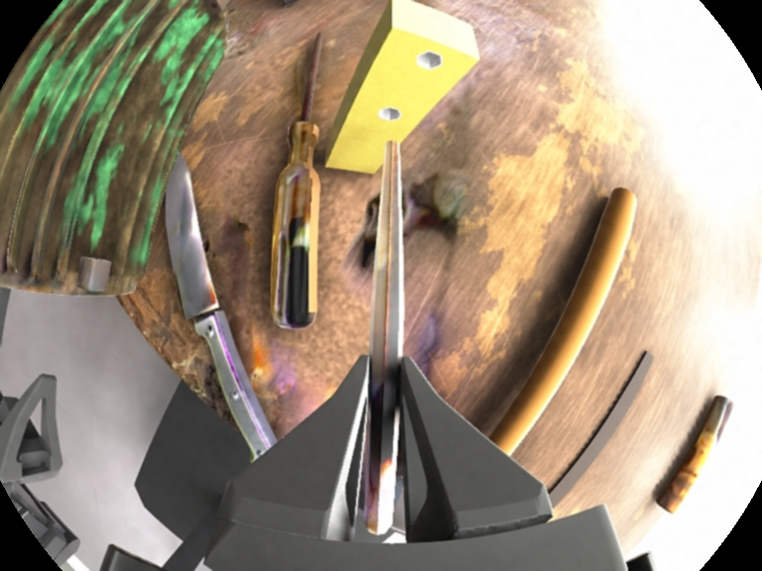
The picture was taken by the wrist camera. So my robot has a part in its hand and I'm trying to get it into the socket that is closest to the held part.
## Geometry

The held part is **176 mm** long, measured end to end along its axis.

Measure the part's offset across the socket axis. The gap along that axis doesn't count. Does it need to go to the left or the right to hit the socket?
left
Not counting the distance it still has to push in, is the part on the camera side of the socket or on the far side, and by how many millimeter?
On the camera side, 2.5 mm.
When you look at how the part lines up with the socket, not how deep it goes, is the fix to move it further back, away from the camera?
Yes
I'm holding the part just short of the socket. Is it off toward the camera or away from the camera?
It's off toward the camera.
